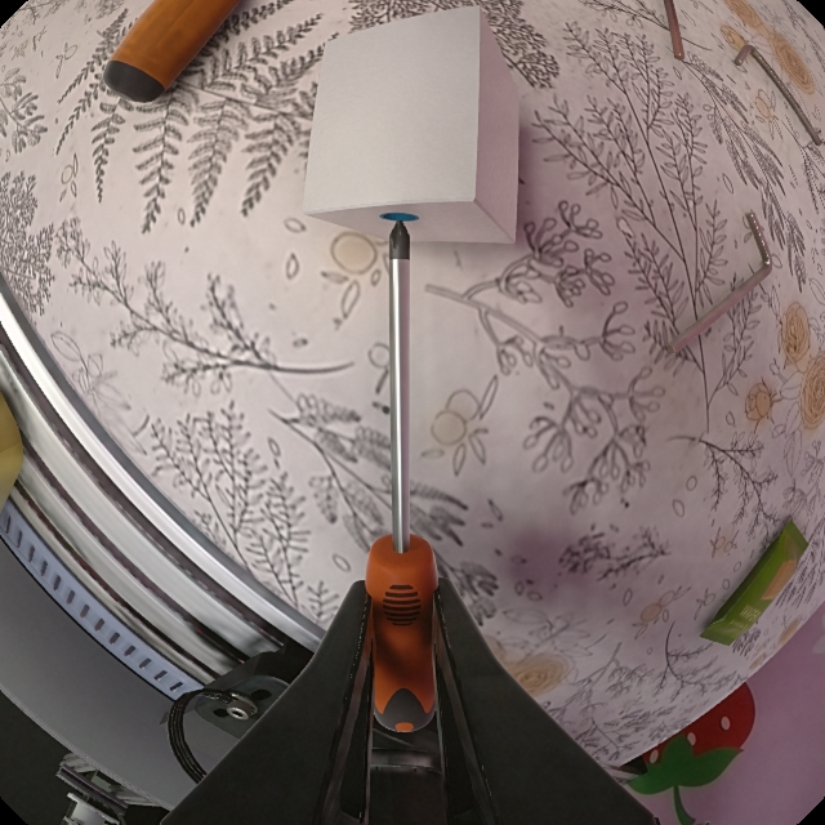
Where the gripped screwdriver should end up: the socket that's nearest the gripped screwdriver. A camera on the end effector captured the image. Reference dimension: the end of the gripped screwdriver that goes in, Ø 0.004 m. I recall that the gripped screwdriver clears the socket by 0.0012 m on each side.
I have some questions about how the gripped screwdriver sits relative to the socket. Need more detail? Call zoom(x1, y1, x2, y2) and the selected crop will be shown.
zoom(330, 200, 500, 370)
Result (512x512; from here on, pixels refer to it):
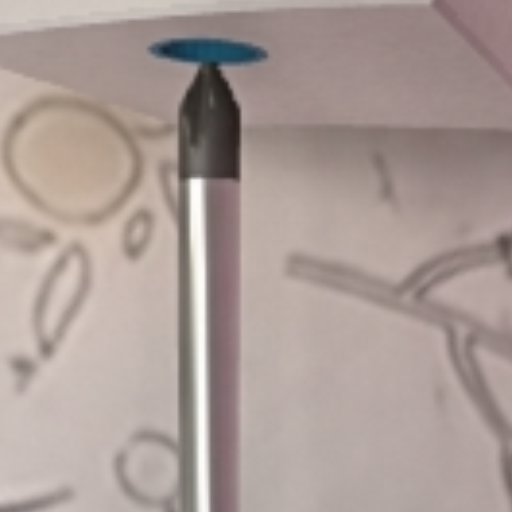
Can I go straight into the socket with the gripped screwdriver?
Not yet. Swing the gripped screwdriver's rear end 3° left and 2° toward the camera, pivoting on its leading end. Shift the gripped screwdriver 3 mm away from the camera. Then guide it straight in.
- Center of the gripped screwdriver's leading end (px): (209, 62)
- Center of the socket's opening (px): (208, 52)
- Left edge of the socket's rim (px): (158, 49)
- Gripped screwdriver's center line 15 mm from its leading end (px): (208, 294)
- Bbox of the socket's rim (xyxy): [158, 40, 257, 63]
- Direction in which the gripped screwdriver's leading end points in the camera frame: [0.01, -0.95, -0.30]
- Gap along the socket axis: 1 mm
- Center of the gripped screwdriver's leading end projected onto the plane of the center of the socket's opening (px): (210, 40)
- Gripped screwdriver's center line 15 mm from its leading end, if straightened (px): (195, 294)
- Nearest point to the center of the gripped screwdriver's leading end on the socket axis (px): (206, 73)
